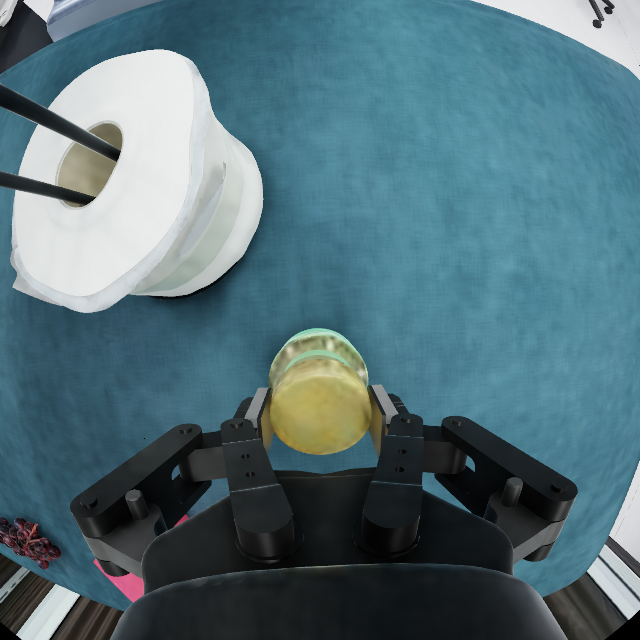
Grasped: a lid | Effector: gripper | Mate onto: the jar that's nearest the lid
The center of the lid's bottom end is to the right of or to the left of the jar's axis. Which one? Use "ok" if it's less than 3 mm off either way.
ok
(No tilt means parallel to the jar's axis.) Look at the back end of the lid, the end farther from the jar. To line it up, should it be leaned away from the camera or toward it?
Toward it
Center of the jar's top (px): (318, 393)
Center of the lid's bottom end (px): (320, 400)
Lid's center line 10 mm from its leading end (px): (320, 412)
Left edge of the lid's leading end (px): (272, 401)
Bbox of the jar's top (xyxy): [279, 354, 358, 429]
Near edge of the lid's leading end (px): (319, 358)
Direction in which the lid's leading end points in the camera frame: [-0.02, -0.36, 0.93]
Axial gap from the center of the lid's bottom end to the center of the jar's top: 12.1 mm
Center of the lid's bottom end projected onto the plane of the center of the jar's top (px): (319, 392)
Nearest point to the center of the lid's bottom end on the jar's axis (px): (318, 401)
